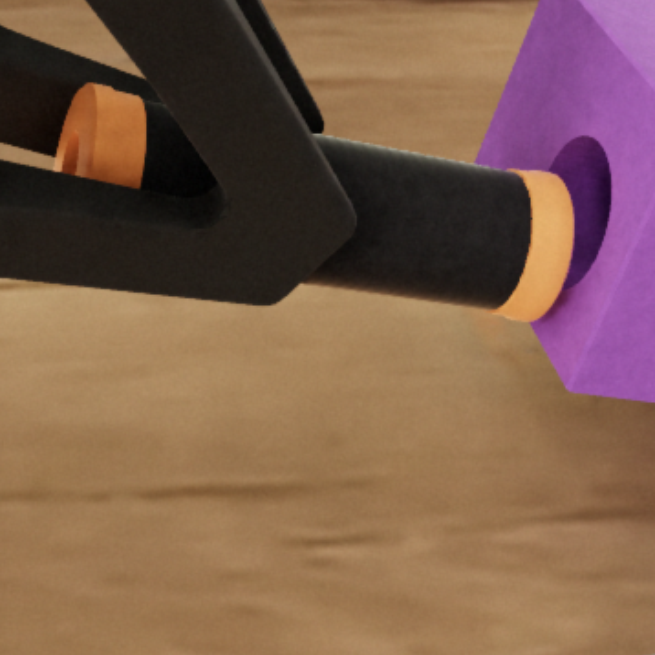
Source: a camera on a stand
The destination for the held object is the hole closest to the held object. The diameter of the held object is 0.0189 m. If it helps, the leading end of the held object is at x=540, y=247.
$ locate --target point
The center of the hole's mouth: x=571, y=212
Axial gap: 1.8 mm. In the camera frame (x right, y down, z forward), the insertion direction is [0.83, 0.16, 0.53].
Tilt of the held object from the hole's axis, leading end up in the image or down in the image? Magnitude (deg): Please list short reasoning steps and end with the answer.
Leading end at x=540, y=247
50 mm back along its center line: x=135, y=179
If it were straight, that would be at x=137, y=174
The difference has a component of 5.2 px down in the image
At about 9.12 px/mm, that's 5.2 / 9.12 = 0.6 mm
Its rear end leans asin(0.6 / 50) = 1° that way, so its leading end points up in the image
Answer: up, 1°

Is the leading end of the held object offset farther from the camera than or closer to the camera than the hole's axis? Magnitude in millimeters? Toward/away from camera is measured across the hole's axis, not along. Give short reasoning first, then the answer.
Leading end at x=540, y=247, hole at x=571, y=212
Gap along the axis ≈ 1.8 mm
Pushed straight in, it lands at x=552, y=249
Its miss has a component of 11.4 px farther from the camera
Scale that way ≈ 3.66 px/mm
Offset = 11.4 / 3.66 = 3.1 mm
Answer: farther, 3.1 mm
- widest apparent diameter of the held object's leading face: 150 px
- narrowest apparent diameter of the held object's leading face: 66 px
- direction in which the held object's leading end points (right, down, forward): [0.84, 0.15, 0.53]
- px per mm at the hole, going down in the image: 8.0
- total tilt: 1°
